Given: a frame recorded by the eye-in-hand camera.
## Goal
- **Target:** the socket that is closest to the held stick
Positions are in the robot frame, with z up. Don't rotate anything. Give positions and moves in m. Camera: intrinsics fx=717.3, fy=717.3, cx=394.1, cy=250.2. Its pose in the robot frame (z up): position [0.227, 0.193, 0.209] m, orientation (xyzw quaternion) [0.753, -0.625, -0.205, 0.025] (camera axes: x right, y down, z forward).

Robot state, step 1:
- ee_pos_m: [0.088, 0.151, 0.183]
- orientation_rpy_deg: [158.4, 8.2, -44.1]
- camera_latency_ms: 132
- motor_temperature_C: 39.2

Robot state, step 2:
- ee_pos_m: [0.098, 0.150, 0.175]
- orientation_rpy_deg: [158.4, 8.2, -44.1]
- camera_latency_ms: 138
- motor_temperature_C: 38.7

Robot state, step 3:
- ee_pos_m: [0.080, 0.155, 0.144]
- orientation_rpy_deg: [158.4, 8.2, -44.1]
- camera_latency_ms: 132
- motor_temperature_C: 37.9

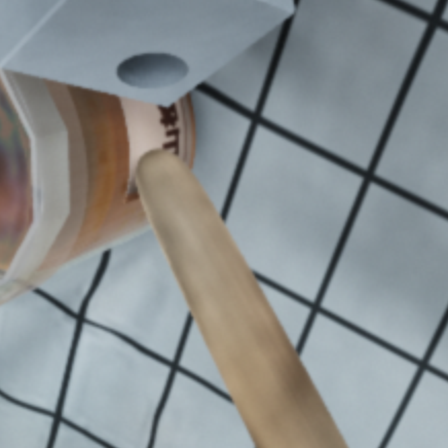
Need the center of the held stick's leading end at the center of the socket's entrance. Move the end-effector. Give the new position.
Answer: [0.096, 0.161, 0.136]
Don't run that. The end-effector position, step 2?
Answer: [0.098, 0.150, 0.175]
